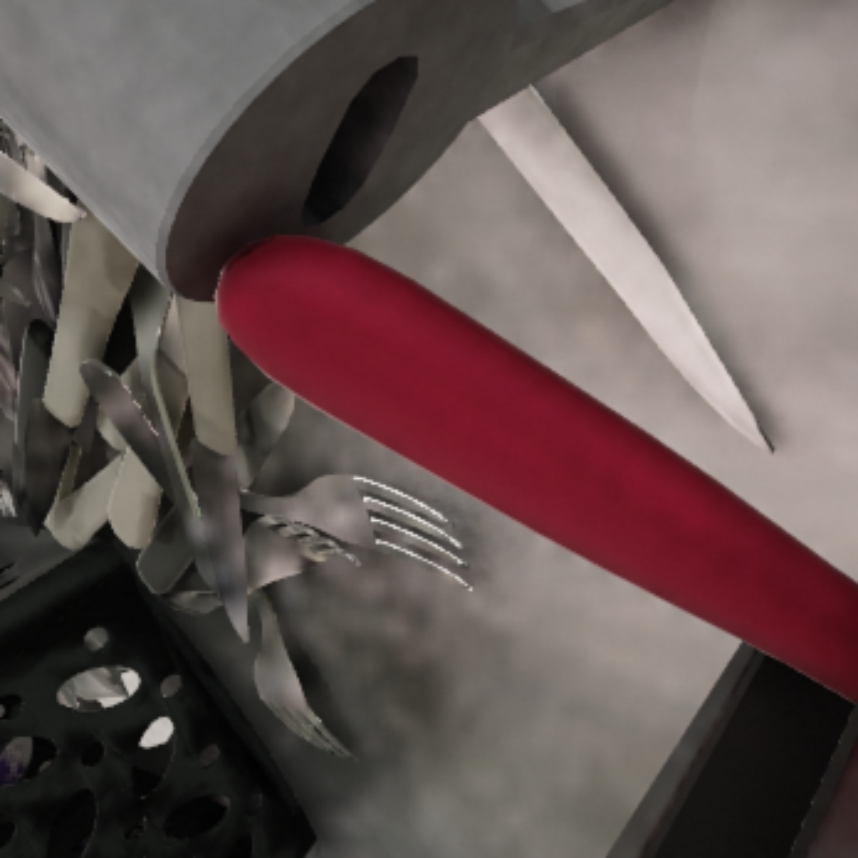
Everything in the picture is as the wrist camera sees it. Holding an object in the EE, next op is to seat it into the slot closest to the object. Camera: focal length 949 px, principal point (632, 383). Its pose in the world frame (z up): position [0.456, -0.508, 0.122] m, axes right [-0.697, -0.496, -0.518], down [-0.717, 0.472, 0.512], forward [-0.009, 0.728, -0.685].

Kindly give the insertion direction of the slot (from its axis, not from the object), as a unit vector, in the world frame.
[1.00, 0.00, 0.00]

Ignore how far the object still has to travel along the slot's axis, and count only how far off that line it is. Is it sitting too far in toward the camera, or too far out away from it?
Too far in toward the camera

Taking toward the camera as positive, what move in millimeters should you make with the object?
-2.2 mm

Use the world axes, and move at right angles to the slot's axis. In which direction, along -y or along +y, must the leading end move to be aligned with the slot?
-y

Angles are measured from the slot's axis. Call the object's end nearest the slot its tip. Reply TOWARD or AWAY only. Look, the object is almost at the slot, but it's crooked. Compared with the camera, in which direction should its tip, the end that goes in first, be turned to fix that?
AWAY

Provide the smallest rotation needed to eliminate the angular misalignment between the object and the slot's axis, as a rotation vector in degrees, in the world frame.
[0, 21, 5]

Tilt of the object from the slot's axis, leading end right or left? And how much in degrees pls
Left, 14°

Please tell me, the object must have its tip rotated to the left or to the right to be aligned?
To the right.

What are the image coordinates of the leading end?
(225, 265)

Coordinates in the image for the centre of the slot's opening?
(357, 147)

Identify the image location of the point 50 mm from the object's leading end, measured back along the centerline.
(676, 539)

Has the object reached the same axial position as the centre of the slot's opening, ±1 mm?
Yes

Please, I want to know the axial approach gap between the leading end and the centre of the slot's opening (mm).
0.9 mm

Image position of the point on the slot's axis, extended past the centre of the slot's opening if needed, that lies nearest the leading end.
(364, 154)

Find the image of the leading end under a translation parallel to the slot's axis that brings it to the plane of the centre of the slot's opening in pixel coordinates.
(218, 257)

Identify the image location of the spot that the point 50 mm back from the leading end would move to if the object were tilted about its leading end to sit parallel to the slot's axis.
(632, 682)
